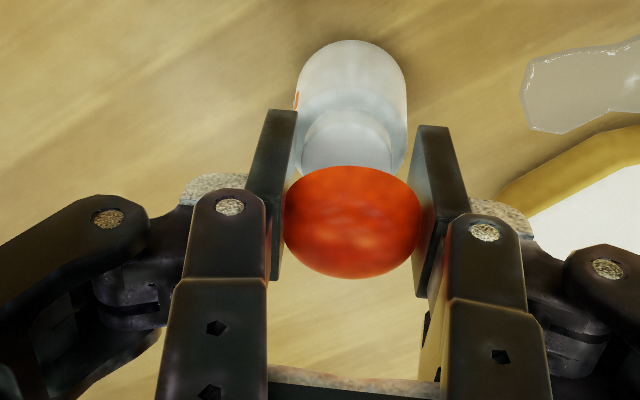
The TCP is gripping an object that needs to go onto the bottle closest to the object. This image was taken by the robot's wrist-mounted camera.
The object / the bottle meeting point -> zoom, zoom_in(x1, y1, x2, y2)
zoom_in(230, 60, 460, 290)
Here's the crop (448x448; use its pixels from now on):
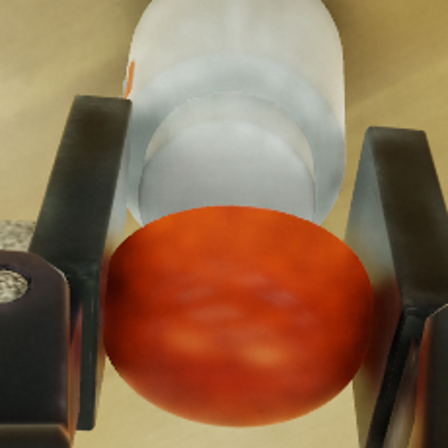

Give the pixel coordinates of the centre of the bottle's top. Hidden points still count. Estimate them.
[225, 205]

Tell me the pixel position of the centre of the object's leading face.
[235, 294]

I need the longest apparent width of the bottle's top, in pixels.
180

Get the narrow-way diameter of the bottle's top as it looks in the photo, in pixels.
159

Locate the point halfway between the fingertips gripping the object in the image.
[240, 179]

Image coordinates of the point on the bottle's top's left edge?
[135, 200]

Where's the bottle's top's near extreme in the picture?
[230, 121]

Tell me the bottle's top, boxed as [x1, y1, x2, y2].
[136, 122, 316, 282]

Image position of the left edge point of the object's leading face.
[101, 286]

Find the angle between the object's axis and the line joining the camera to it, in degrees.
51.5

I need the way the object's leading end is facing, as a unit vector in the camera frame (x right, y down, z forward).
[0.08, -0.77, 0.63]

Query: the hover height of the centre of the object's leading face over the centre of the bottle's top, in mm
17.2

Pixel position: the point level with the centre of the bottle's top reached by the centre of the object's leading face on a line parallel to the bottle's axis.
[238, 222]

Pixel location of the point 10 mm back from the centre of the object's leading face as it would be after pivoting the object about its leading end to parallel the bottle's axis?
[233, 345]

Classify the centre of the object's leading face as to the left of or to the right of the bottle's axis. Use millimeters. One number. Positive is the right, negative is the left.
1.7

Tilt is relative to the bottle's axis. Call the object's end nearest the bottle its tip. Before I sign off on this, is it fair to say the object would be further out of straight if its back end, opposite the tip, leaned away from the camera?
Yes

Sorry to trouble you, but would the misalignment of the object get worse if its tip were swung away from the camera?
No

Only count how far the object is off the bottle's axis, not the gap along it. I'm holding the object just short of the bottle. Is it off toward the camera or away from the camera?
It's off away from the camera.

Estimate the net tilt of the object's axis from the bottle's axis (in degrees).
20.0
